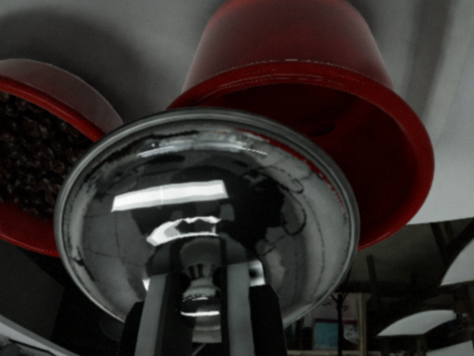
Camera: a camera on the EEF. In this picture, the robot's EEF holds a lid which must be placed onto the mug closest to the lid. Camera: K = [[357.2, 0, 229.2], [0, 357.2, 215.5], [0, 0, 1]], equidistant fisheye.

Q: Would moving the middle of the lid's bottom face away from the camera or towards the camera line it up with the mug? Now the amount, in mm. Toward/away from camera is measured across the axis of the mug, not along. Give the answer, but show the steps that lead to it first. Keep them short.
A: Leading end at (206, 253), mug at (288, 198)
Gap along the axis ≈ 17.1 mm
Pushed straight on, it lands at (213, 207)
Its miss has a component of 16.7 px away from the camera
Scale that way ≈ 1.8 px/mm
Offset = 16.7 / 1.8 = 9.3 mm
So: 9.3 mm towards

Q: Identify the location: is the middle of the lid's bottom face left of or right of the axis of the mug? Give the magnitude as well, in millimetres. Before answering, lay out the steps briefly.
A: Leading end at (206, 253), mug at (288, 198)
Gap along the axis ≈ 17.1 mm
Pushed straight on, it lands at (213, 207)
Its miss has a component of 74.4 px left
Scale that way ≈ 3.13 px/mm
Offset = 74.4 / 3.13 = 23.8 mm
So: 23.8 mm left

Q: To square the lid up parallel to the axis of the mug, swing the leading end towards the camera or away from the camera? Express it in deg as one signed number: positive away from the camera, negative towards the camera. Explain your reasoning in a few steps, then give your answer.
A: If it were straight, the lid would be seen about 64° from end-on
It's seen about 44° from end-on
Its back end leans 64 - 44 = 20° towards the camera, so its leading end points away from the camera
So: -20

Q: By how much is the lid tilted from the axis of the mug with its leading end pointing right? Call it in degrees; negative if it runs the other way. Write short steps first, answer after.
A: Leading end at (206, 253)
20 mm back along its center line: (204, 305)
If it were straight, that would be at (196, 315)
The difference has a component of 9.0 px right
At about 3.6 px/mm, that's 9.0 / 3.6 = 2.5 mm
Its back end leans asin(2.5 / 20) = 7° that way, so its leading end points left
So: -7
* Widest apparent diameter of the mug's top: 288 px
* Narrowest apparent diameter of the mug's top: 185 px
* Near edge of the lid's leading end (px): (198, 104)
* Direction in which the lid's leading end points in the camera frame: [-0.03, -0.61, 0.79]
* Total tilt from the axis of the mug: 21 degrees
